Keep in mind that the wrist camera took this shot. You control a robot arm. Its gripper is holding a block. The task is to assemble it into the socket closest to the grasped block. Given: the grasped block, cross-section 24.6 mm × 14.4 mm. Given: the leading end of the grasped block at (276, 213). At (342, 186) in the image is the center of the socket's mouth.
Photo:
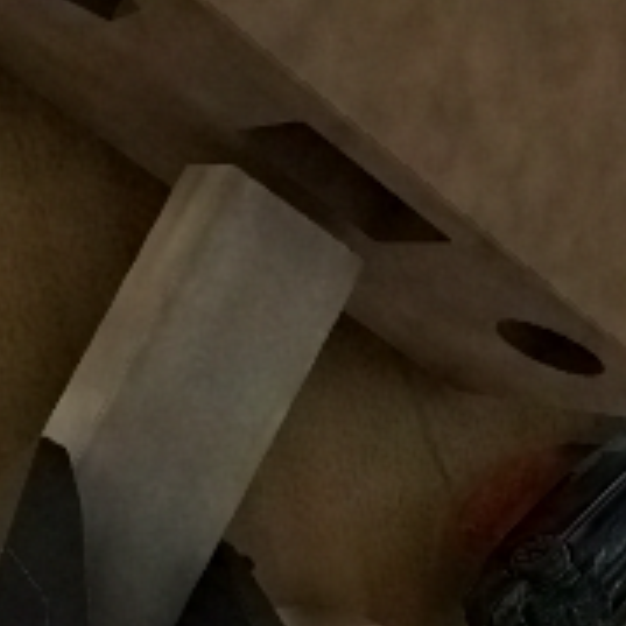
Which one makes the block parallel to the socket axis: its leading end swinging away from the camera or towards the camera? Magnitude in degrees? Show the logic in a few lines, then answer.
If it were straight, the block would be seen about 73° from end-on
It's seen about 76° from end-on
Its back end leans 76 - 73 = 3° away from the camera, so its leading end points towards the camera
So: Away, 3°
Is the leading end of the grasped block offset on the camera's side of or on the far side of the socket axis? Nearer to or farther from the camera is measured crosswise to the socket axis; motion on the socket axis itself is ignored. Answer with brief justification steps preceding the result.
Leading end at (276, 213), socket at (342, 186)
Gap along the axis ≈ 3.1 mm
Pushed straight in, it lands at (287, 193)
Its miss has a component of 31.5 px away from the camera
Scale that way ≈ 2.5 px/mm
Offset = 31.5 / 2.5 = 12.6 mm
So: Far side
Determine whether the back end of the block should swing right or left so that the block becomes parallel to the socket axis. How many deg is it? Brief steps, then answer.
Leading end at (276, 213)
50 mm back along its center line: (102, 540)
If it were straight, that would be at (107, 543)
The difference has a component of 6.4 px left
At about 7.58 px/mm, that's 6.4 / 7.58 = 0.8 mm
Its back end leans asin(0.8 / 50) = 1° that way, so its leading end points right
So: Right, 1°
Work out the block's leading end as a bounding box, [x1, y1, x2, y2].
[183, 162, 370, 262]
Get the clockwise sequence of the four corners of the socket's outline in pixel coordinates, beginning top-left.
(230, 130), (302, 120), (455, 242), (376, 242)
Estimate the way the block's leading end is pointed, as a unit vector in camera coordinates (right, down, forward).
[0.47, -0.88, 0.05]
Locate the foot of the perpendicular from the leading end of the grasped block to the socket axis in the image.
(331, 208)
